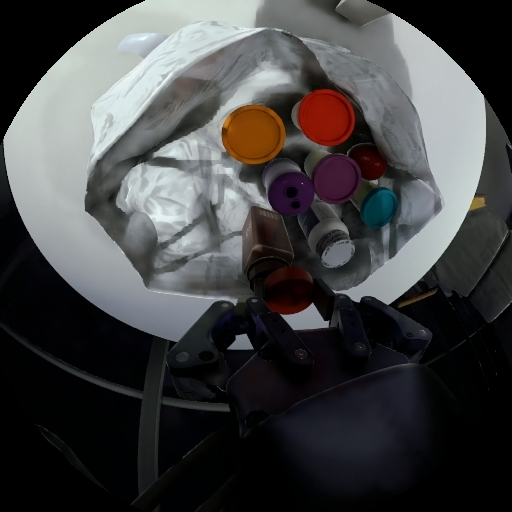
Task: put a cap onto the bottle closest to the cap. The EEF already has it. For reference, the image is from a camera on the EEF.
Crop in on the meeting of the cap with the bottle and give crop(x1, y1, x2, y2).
crop(230, 230, 350, 350)
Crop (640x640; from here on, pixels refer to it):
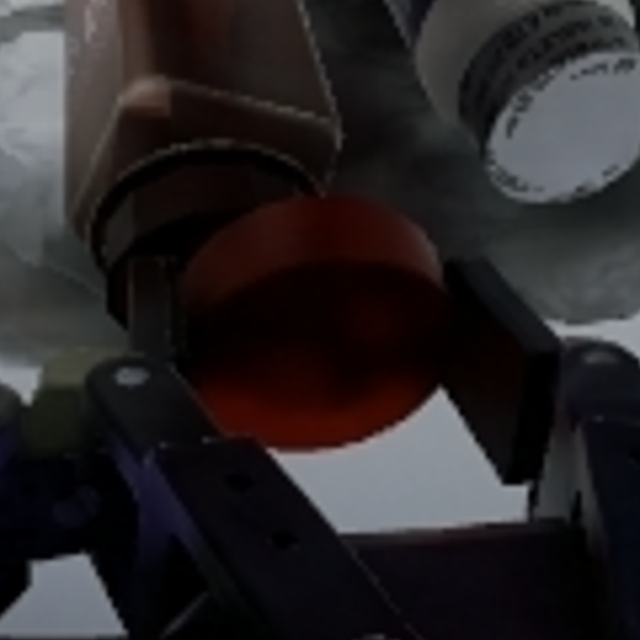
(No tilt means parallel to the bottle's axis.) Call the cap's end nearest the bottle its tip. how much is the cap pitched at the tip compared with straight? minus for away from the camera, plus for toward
-9.1°
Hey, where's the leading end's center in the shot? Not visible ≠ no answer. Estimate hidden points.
x=309, y=302
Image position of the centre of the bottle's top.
x=216, y=289
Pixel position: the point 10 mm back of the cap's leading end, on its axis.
x=318, y=345
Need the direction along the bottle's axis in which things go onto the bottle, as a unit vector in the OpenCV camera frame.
[-0.06, -0.66, 0.75]
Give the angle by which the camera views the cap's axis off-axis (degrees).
43.2°
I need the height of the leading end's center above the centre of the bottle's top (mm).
7.1 mm
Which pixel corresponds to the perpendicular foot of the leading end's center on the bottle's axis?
x=221, y=322
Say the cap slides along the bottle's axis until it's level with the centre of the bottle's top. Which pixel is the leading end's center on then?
x=302, y=269
